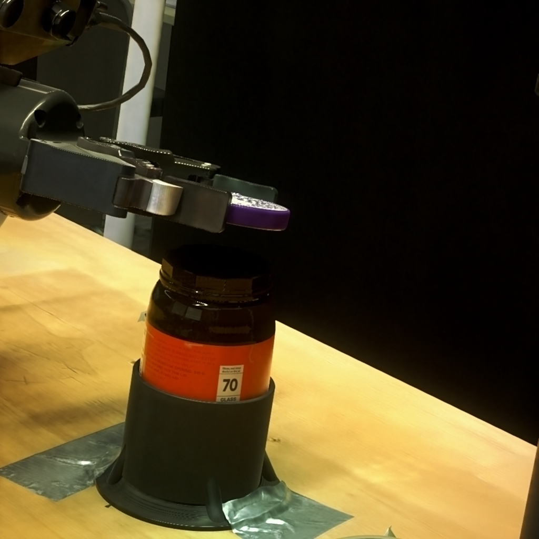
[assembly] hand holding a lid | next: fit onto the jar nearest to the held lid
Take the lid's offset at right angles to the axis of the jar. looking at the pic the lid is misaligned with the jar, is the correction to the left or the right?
to the left
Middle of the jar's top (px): (218, 261)
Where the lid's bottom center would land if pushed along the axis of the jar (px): (221, 258)

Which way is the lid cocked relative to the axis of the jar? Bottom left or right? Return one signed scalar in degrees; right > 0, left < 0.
-5

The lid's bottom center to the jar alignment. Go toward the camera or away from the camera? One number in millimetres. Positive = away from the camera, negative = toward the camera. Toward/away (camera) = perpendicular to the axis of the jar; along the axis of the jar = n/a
-5.7

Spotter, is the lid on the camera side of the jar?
No
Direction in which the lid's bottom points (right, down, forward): [-0.21, 0.97, 0.14]
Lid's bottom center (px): (226, 215)

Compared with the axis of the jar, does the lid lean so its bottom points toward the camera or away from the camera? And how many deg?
Toward, 10°

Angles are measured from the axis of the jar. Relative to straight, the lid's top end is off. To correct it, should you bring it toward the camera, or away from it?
toward
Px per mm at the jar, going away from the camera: 0.6
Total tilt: 11°
